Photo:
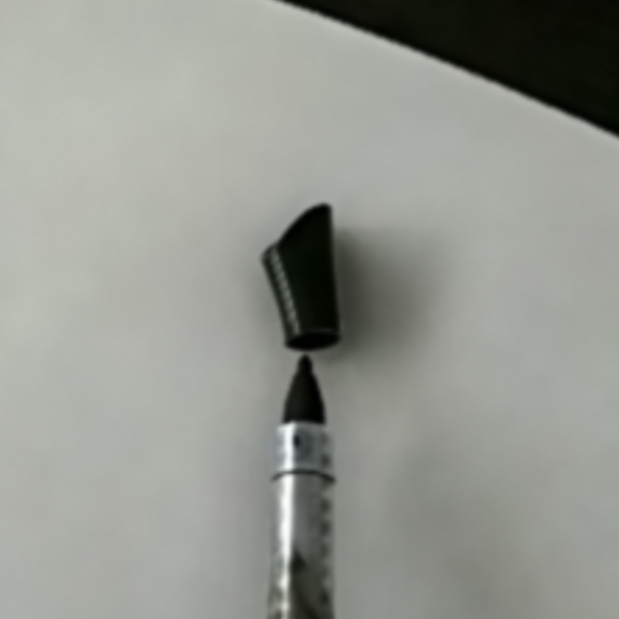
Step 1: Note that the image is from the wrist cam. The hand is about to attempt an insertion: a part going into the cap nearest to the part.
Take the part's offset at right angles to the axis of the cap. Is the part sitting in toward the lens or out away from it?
in

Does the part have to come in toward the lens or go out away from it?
out

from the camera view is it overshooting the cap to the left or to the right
to the left

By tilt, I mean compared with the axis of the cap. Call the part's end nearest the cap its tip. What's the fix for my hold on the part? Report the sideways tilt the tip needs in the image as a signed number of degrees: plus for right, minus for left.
-6°

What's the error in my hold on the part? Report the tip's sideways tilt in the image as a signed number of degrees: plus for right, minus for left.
6°

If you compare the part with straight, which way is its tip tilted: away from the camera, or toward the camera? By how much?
Away from the camera, 13 degrees

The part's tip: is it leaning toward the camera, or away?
away

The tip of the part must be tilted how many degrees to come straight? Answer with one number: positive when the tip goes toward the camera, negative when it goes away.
+13°
